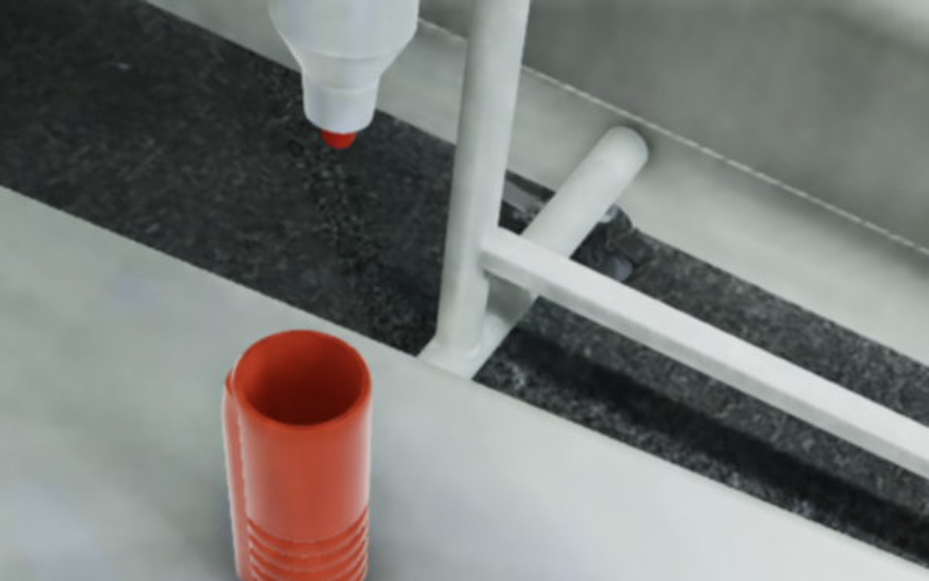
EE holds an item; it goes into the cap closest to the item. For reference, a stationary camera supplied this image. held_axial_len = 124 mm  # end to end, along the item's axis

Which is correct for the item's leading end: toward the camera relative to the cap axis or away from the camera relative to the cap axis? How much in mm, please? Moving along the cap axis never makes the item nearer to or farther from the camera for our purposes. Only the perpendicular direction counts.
away, 5 mm
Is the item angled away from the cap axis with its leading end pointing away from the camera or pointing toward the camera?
toward
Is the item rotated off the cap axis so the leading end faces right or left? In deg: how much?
left, 1°
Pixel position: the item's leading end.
(337, 144)
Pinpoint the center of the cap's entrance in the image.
(302, 379)
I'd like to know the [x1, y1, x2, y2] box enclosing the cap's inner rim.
[240, 335, 362, 426]
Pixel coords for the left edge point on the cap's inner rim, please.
(239, 378)
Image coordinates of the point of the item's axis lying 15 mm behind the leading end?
(343, 23)
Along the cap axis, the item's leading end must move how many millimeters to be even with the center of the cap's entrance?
34 mm
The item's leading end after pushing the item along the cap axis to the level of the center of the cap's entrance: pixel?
(333, 351)
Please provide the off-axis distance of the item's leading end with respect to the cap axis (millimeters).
6 mm
